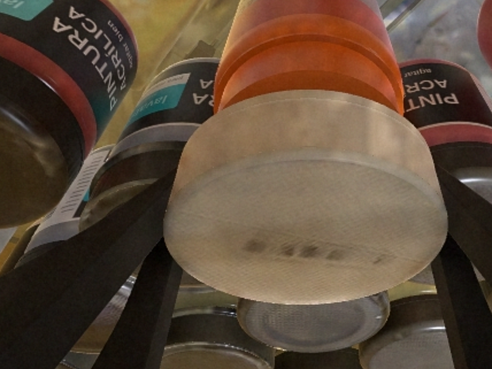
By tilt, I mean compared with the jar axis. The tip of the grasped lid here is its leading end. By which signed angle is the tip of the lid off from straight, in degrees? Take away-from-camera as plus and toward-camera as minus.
-5°
